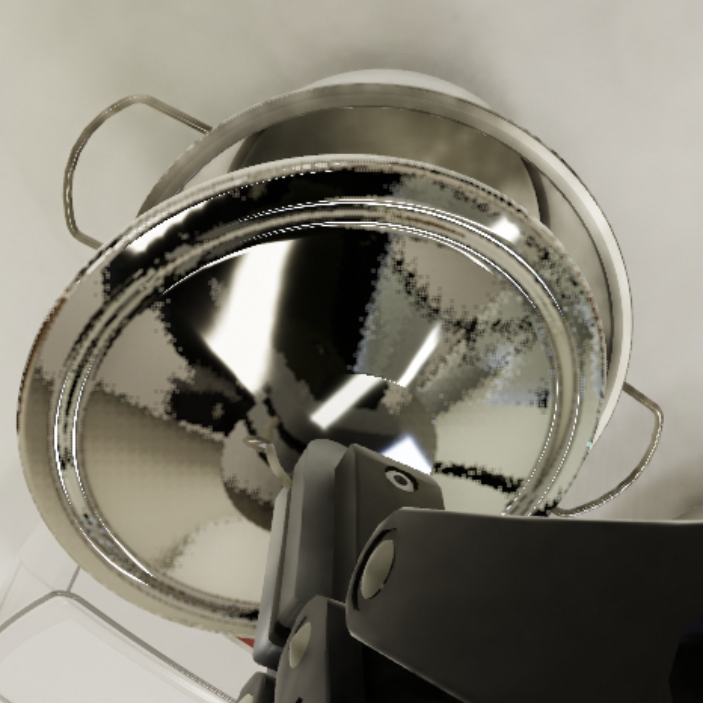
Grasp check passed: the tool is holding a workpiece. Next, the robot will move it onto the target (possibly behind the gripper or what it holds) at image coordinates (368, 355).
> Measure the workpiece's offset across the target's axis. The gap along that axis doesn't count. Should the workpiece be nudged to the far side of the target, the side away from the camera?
No

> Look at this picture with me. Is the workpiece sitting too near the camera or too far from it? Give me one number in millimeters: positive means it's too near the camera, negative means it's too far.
-9.8 mm

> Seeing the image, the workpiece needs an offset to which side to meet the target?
The right

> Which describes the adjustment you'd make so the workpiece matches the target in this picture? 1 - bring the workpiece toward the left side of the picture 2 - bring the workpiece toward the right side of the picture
2

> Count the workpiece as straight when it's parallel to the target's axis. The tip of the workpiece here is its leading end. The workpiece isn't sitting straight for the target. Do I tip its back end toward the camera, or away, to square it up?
Toward

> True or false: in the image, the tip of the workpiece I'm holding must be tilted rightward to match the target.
True
